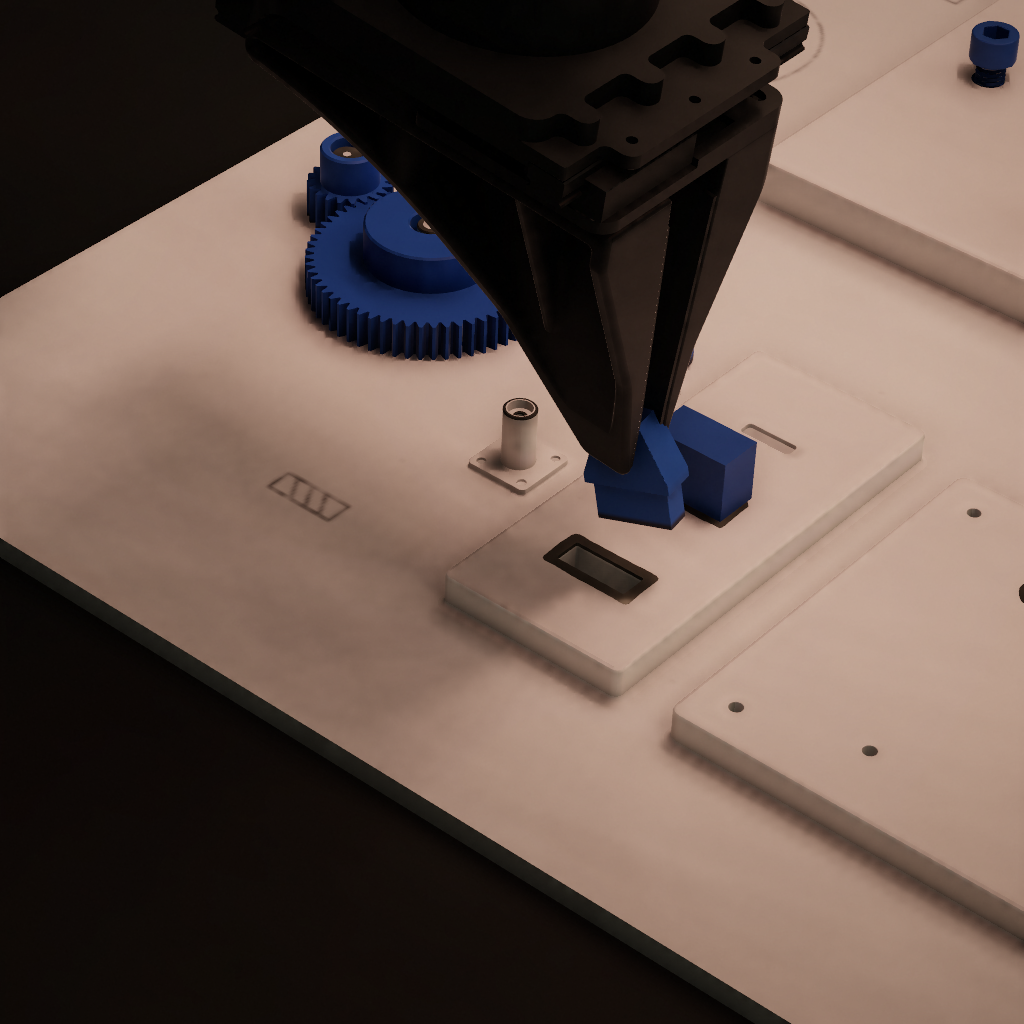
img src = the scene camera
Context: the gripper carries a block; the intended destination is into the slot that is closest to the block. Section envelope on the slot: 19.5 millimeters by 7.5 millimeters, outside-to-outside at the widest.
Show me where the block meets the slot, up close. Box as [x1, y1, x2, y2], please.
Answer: [520, 440, 760, 680]
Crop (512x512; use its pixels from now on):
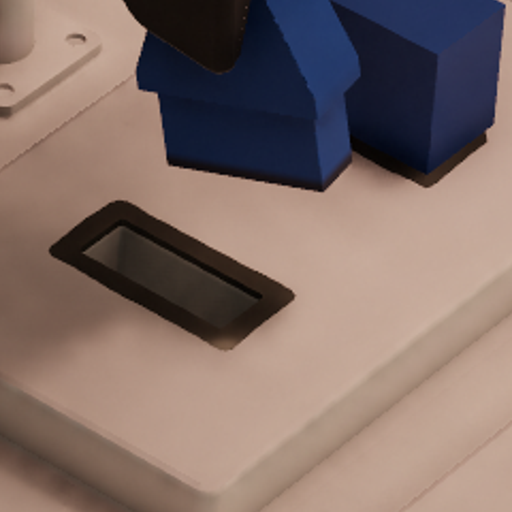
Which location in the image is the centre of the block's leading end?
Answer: (259, 163)
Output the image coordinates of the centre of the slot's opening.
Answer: (170, 273)
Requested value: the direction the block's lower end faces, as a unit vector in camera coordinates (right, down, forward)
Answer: [0.14, 0.86, 0.50]
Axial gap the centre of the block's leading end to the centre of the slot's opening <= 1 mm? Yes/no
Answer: no
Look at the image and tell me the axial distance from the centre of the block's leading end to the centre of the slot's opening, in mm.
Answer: 15.3
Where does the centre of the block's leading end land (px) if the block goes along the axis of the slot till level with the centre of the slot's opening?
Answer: (251, 278)
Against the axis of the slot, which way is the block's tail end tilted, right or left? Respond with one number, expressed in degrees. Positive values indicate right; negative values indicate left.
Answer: -10
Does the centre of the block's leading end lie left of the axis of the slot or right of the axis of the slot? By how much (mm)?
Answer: 8.5 mm right
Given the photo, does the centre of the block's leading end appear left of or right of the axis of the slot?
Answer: right
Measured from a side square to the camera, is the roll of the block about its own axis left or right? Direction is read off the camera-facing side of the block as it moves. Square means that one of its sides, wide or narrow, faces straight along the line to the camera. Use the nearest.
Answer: left
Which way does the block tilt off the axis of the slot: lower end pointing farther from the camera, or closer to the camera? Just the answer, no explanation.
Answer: closer
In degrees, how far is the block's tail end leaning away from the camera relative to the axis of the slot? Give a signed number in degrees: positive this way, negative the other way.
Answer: 7
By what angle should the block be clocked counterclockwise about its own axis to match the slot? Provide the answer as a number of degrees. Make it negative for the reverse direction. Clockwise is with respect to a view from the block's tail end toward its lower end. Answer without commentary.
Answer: -10
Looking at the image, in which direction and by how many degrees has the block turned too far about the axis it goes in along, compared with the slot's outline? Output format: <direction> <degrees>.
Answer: counterclockwise 10
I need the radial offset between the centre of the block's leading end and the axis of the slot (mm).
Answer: 8.5
